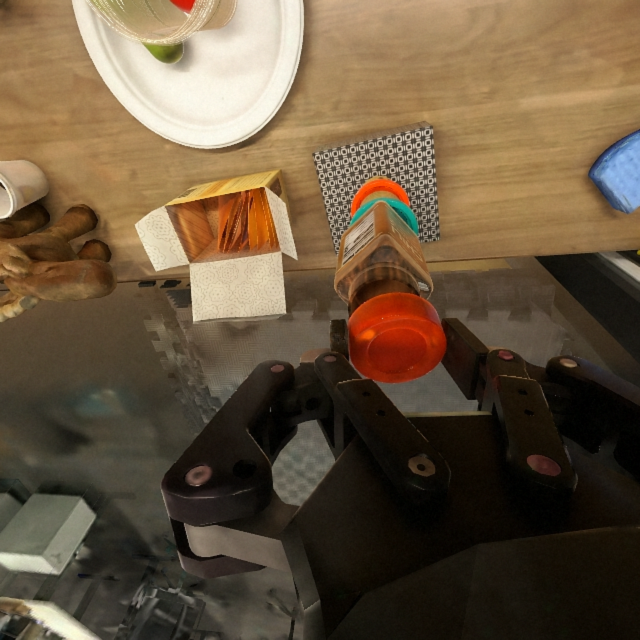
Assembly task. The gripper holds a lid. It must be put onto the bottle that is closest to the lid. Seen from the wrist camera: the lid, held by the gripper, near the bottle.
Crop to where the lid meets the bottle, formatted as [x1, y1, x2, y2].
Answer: [320, 220, 500, 400]
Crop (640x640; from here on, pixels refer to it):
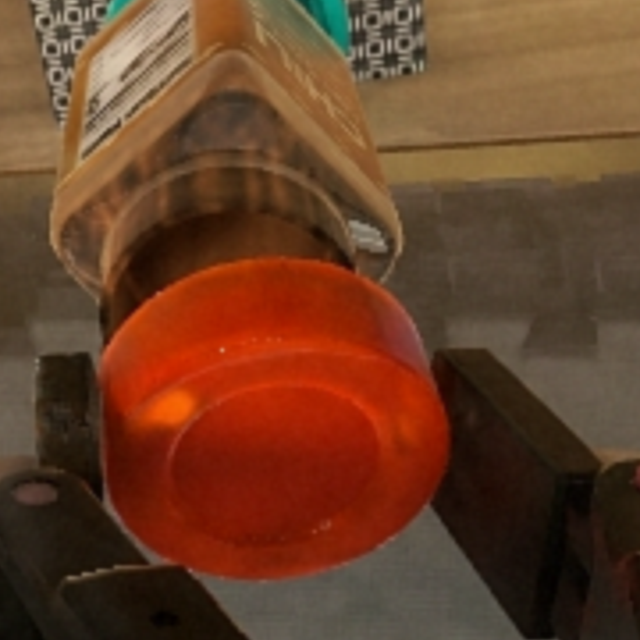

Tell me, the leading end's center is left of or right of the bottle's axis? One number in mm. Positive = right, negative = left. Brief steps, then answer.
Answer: Leading end at (257, 390), bottle at (228, 319)
Gap along the axis ≈ 12.2 mm
Pushed straight on, it lands at (252, 342)
Its miss has a component of 21.2 px right
Scale that way ≈ 7.12 px/mm
Offset = 21.2 / 7.12 = 3.0 mm
Answer: +3.0

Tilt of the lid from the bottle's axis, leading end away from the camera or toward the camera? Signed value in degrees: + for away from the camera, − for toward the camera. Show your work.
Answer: Leading end at (257, 390)
10 mm back along its center line: (269, 441)
If it were straight, that would be at (262, 435)
The difference has a component of 7.7 px away from the camera
At about 6.2 px/mm, that's 7.7 / 6.2 = 1.2 mm
Its rear end leans asin(1.2 / 10) = 7° that way, so its leading end points toward the camera
Answer: -7

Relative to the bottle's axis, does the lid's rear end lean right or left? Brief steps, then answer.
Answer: Leading end at (257, 390)
10 mm back along its center line: (269, 441)
If it were straight, that would be at (262, 435)
The difference has a component of 6.8 px right
At about 7.9 px/mm, that's 6.8 / 7.9 = 0.9 mm
Its rear end leans asin(0.9 / 10) = 5° that way, so its leading end points left
Answer: right

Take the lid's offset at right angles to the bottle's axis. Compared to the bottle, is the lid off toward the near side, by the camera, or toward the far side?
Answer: Toward the far side, 4.2 mm.

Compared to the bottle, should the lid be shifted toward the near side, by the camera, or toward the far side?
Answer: Toward the near side, 4.2 mm.
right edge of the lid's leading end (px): (425, 366)
